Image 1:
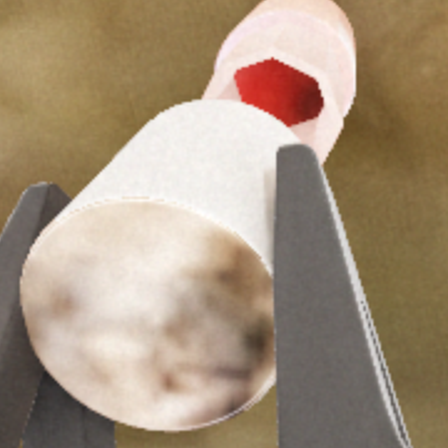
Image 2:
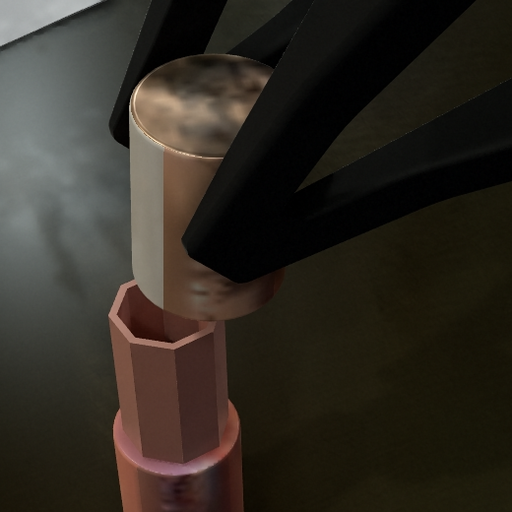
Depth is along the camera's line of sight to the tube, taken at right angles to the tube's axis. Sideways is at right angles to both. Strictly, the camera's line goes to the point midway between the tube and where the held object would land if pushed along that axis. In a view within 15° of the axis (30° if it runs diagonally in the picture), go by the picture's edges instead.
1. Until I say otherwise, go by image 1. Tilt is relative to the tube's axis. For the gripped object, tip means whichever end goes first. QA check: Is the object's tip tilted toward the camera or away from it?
The tip is tilted 4° toward the camera.
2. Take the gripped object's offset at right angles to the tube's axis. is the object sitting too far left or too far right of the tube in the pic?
too far left
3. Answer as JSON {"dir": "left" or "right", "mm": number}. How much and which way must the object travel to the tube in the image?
{"dir": "right", "mm": 2}
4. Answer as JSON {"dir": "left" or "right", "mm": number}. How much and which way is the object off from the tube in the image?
{"dir": "left", "mm": 2}
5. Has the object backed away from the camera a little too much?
Yes
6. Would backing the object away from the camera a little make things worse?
Yes
